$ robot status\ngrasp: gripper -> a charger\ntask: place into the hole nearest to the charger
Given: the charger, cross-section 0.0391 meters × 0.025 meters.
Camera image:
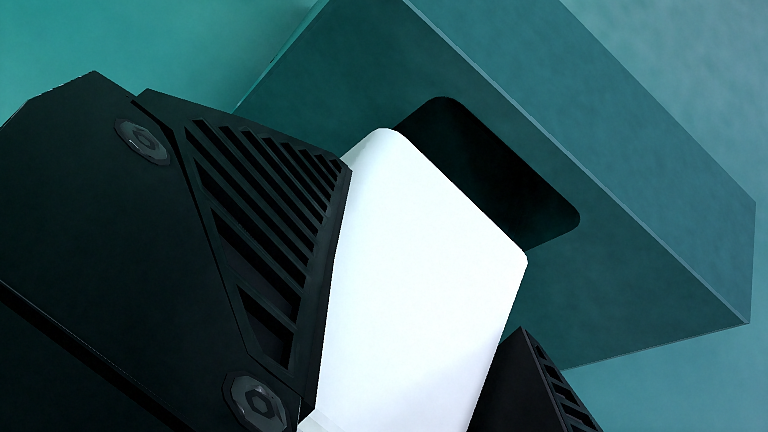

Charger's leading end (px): (423, 217)
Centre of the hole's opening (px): (474, 184)
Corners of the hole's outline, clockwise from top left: (365, 150), (444, 87), (590, 222), (498, 263)
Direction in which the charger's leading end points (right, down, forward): [0.39, -0.65, 0.66]
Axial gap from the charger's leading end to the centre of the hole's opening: 16.3 mm
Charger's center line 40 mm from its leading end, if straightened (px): (341, 396)
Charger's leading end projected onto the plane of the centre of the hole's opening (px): (449, 161)
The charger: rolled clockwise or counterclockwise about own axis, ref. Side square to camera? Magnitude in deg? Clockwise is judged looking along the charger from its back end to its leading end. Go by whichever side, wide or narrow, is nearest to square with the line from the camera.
Clockwise, 21 degrees
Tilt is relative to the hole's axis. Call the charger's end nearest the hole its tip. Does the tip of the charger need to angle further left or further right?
Further left
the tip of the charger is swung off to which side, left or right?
right
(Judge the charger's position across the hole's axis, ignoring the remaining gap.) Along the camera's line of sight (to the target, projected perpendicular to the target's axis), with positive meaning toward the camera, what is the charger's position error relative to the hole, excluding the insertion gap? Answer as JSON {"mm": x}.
{"mm": 3.4}
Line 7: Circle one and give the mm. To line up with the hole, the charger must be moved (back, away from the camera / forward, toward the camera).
Back, away from the camera, 3.4 mm
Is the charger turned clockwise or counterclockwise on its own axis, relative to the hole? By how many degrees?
0 degrees
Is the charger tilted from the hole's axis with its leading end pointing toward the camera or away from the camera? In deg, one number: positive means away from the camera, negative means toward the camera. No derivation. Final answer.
4
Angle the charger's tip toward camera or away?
toward
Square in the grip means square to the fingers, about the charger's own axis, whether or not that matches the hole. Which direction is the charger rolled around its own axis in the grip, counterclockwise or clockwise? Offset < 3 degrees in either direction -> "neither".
neither
